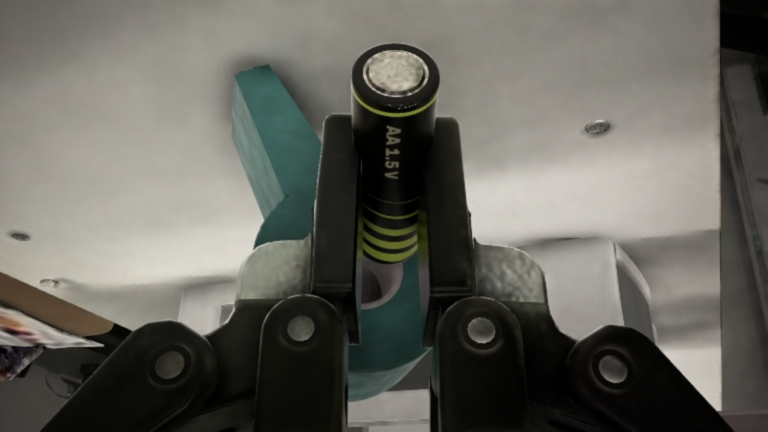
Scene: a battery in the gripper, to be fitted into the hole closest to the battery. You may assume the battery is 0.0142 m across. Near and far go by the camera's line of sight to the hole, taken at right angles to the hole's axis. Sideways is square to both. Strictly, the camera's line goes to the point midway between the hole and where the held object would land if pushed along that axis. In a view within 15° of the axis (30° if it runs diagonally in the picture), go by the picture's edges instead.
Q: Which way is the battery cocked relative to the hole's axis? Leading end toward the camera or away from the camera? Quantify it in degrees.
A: toward, 3°
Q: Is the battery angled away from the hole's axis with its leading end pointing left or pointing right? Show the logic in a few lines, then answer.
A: Leading end at [387, 240]
50 mm back along its center line: [395, 74]
If it were straight, that would be at [454, 110]
The difference has a component of 68.9 px left
At about 6.38 px/mm, that's 68.9 / 6.38 = 10.8 mm
Its tail end leans asin(10.8 / 50) = 12° that way, so its leading end points right
Answer: right
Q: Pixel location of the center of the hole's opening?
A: [359, 266]
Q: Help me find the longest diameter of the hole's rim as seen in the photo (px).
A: 77 px
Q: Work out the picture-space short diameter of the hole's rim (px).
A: 70 px
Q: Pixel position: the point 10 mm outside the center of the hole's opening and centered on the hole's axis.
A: [367, 250]
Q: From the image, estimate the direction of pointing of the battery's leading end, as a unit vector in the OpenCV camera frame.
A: [-0.02, 0.55, 0.83]
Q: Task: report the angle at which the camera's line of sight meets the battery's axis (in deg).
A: 32°
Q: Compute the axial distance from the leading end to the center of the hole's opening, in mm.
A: 16.8 mm
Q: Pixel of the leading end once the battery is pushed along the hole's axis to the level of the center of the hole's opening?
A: [372, 269]
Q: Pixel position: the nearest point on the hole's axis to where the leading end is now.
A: [373, 237]
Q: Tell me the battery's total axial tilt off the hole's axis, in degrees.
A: 13°
